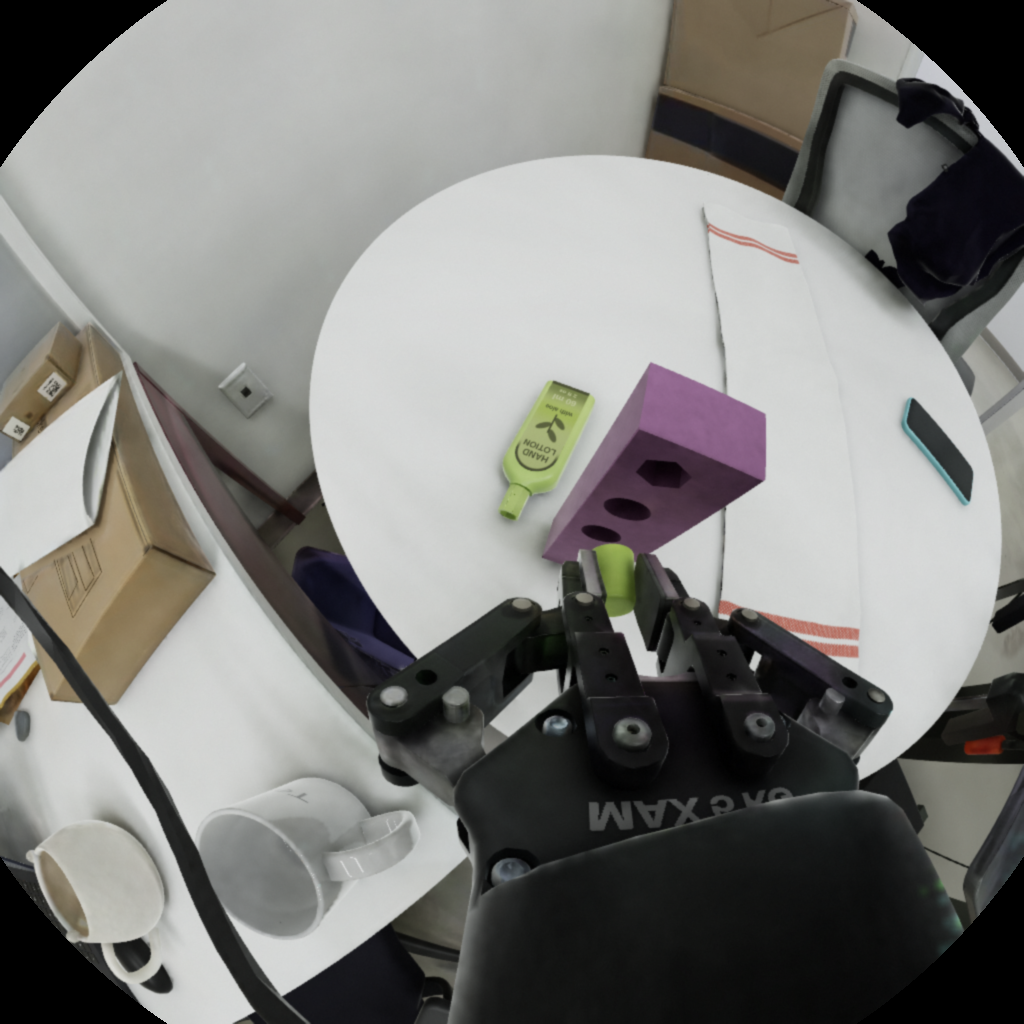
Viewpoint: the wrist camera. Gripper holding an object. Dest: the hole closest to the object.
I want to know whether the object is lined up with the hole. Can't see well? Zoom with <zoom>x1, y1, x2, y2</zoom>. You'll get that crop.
<zoom>500, 470, 660, 630</zoom>
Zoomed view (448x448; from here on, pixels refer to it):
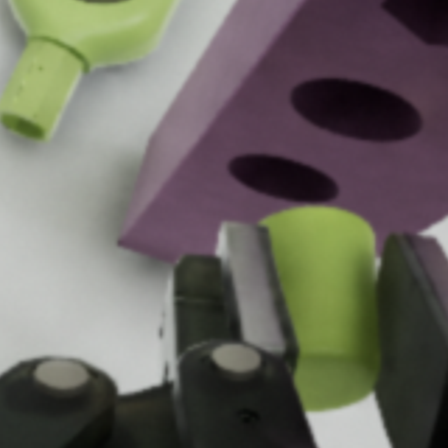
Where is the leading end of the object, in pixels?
(309, 241)
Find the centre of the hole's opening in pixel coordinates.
(355, 111)
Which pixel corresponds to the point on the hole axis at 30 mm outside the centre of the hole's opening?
(312, 296)
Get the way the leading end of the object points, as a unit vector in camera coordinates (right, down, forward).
[0.07, -0.78, 0.62]
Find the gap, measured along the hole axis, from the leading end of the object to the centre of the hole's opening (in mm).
20.7 mm
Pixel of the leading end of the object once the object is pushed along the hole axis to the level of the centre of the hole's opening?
(338, 118)
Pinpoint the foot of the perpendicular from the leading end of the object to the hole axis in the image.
(327, 237)
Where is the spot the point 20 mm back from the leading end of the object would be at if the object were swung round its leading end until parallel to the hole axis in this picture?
(277, 368)
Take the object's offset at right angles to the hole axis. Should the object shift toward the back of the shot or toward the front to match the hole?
Toward the front
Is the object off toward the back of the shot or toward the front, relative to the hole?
Toward the back
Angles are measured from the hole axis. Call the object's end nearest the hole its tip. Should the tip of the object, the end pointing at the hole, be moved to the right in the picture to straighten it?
Yes
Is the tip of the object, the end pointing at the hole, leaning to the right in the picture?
No
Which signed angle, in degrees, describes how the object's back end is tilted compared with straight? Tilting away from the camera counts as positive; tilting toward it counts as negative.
-15°
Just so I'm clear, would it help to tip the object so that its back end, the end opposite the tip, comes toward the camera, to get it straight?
No
